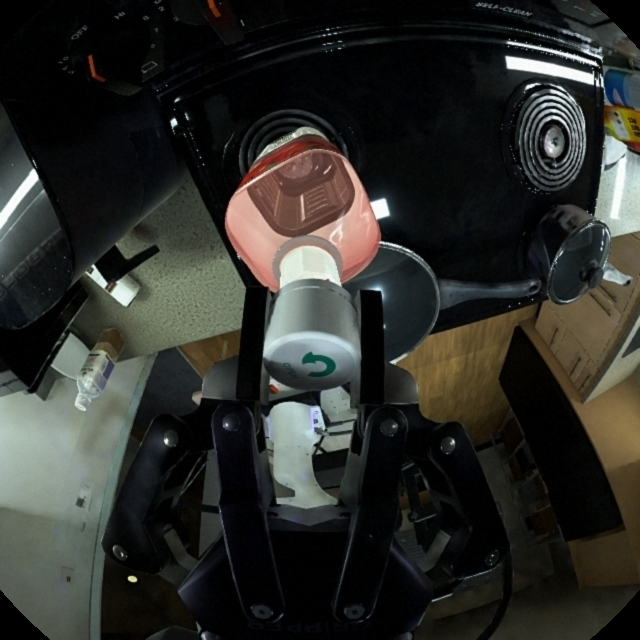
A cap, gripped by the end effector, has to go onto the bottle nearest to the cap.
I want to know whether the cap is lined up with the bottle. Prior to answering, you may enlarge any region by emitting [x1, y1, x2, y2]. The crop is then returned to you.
[210, 210, 410, 410]
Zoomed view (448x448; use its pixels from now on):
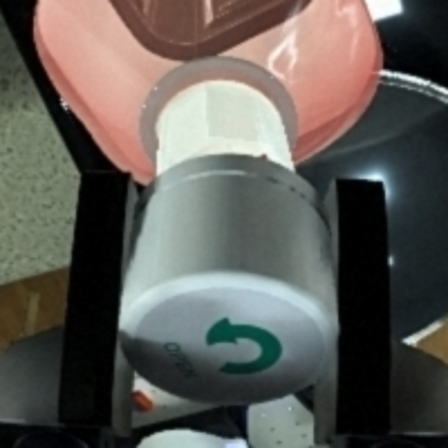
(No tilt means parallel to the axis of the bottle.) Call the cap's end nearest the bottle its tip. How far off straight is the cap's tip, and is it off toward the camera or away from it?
4°, toward the camera
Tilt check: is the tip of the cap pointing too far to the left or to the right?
right
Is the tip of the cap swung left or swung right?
It's swung right.
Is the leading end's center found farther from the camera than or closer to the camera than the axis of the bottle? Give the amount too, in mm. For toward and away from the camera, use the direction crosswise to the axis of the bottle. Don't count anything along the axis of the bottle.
Closer, 4.0 mm
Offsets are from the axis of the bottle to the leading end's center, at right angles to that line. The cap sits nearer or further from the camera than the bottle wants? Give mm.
Nearer, 4.0 mm.
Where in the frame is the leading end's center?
(231, 232)
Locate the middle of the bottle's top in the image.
(226, 196)
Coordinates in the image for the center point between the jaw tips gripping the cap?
(232, 196)
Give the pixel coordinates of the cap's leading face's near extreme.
(223, 152)
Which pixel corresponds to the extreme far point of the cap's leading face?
(237, 297)
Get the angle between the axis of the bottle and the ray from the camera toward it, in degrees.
37°
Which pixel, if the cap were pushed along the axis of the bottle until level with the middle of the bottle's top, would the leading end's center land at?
(226, 178)
